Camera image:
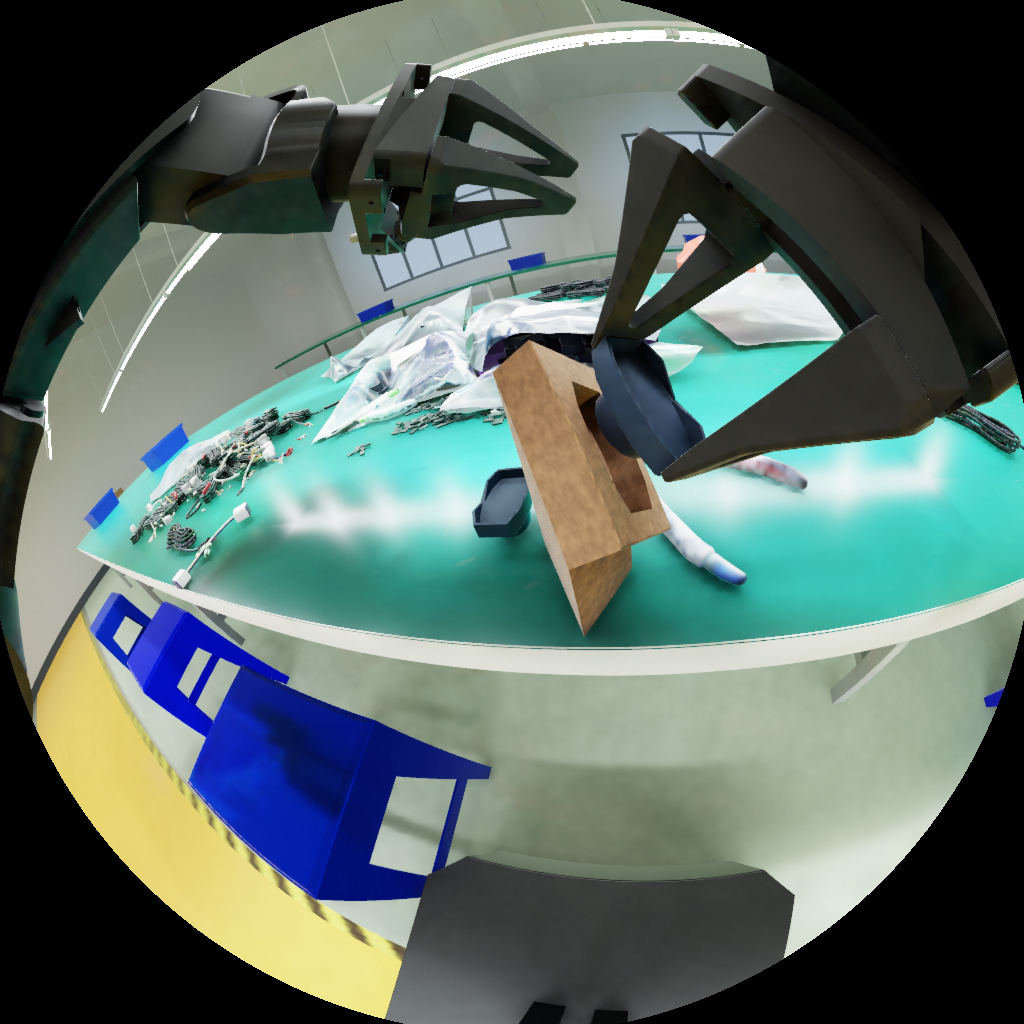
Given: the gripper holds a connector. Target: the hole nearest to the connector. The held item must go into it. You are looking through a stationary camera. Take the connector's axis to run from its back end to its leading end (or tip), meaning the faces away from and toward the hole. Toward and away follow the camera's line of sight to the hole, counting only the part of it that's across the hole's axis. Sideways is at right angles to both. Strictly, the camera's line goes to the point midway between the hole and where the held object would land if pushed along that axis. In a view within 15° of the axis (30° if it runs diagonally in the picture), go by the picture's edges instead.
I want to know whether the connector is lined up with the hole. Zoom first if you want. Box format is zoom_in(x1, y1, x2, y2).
zoom_in(480, 300, 730, 550)
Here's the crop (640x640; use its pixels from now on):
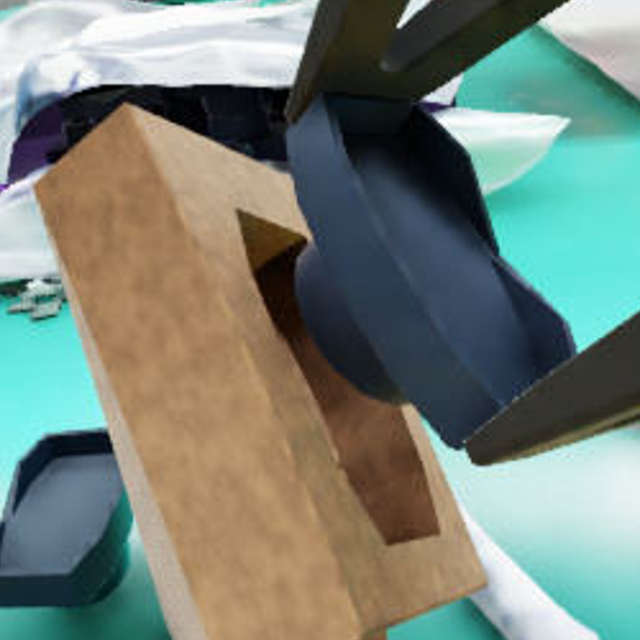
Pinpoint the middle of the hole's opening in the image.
(344, 371)
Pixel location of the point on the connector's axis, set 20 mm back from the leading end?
(443, 250)
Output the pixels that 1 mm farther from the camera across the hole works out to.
2.3
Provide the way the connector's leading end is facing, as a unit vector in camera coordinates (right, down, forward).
[-0.34, 0.34, 0.88]
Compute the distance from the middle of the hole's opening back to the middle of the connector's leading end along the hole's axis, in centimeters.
0.70 cm
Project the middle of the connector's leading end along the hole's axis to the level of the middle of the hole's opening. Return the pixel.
(323, 348)
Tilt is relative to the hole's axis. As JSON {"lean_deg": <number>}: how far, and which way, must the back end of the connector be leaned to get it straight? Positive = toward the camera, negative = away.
{"lean_deg": -22.1}
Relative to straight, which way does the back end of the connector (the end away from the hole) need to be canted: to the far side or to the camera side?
Far side
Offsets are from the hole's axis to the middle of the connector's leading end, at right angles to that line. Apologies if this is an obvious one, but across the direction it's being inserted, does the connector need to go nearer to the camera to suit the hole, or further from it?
further
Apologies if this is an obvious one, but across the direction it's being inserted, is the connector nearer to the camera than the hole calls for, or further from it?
nearer
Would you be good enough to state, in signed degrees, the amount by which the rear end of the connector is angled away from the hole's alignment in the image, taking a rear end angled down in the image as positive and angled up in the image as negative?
-8.2°
